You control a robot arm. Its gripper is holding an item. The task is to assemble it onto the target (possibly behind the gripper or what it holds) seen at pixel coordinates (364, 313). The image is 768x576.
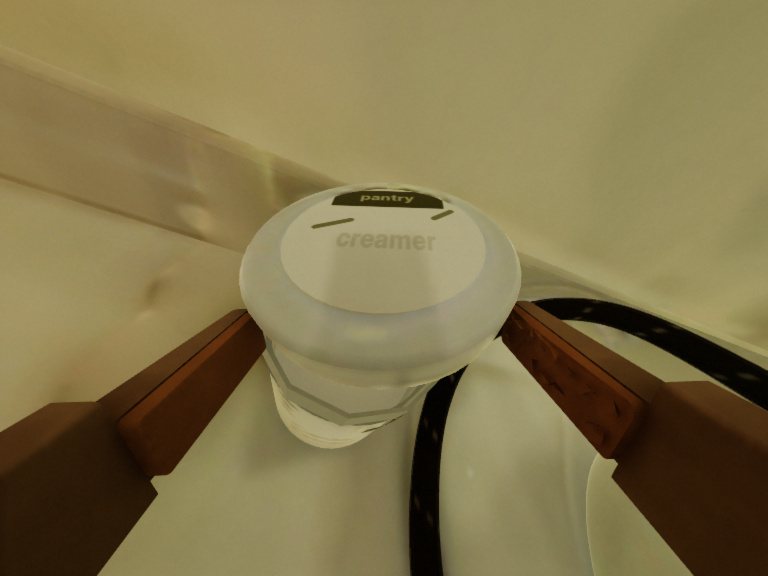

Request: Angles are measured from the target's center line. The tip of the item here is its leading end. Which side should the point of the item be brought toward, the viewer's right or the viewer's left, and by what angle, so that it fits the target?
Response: The viewer's left, 19°
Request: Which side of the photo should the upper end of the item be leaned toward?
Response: The right.
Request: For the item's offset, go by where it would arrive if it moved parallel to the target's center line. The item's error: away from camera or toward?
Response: Away from the camera.
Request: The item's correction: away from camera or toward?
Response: Toward the camera.
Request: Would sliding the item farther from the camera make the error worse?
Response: Yes
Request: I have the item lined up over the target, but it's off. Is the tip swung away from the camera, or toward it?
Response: Away from the camera.
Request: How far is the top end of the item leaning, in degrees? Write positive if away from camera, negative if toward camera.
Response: -7°
